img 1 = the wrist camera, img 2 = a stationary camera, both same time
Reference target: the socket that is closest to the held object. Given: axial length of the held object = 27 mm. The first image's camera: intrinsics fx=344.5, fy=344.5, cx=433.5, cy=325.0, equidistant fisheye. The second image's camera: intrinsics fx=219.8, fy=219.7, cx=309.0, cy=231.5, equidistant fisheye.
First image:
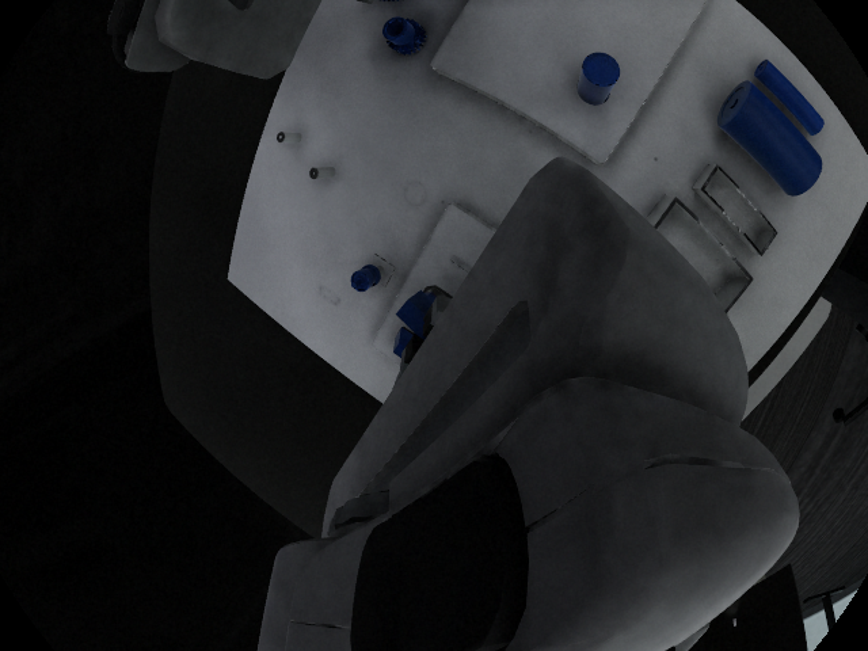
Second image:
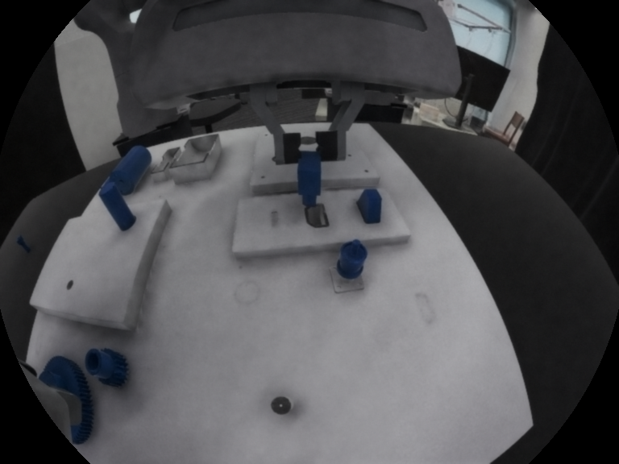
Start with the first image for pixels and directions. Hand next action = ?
Tilt the held object's back end 2° right, pivoting on its leading end. Shift the held object 3 mm left and 4 mm down in the image. Then guide it straight in.
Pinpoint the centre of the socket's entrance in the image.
(439, 300)
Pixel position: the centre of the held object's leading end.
(436, 303)
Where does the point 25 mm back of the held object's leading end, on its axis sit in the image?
(418, 320)
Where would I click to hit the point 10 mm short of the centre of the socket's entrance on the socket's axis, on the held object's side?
(434, 306)
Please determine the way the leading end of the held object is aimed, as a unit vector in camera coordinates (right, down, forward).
[0.37, -0.39, 0.84]
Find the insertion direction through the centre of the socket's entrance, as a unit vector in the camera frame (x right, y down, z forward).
[0.34, -0.40, 0.85]
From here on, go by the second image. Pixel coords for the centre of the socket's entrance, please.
(315, 214)
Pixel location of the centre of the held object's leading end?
(309, 197)
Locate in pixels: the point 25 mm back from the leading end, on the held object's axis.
(310, 163)
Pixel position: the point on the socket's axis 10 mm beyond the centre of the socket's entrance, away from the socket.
(316, 203)
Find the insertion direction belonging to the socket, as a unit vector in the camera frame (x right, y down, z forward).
[-0.02, 0.66, 0.75]
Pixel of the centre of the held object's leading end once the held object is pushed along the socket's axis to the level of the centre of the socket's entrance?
(308, 214)
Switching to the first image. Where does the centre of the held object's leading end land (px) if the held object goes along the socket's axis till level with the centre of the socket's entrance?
(444, 295)
